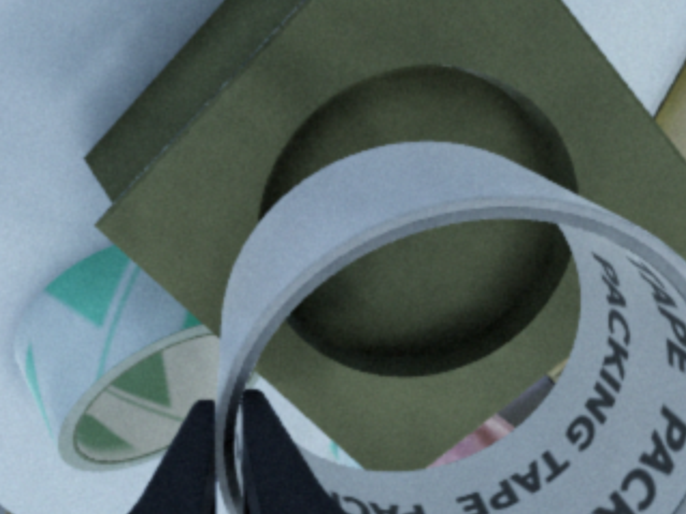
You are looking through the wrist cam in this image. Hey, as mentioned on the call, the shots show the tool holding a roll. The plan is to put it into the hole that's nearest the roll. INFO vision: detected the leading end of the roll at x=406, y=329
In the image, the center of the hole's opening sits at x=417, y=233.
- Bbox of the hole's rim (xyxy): [257, 64, 578, 377]
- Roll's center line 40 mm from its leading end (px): x=460, y=427
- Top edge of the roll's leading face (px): x=425, y=141
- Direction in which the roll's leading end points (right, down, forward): [0.00, -0.38, 0.92]
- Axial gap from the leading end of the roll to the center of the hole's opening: 34 mm
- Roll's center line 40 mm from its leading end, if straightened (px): x=460, y=420
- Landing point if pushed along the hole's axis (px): x=378, y=281
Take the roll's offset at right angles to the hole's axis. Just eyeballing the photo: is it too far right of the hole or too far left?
It's too far left.
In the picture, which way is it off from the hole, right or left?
left
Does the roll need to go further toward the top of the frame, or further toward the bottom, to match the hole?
Further toward the top
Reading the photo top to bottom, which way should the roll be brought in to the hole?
Toward the top
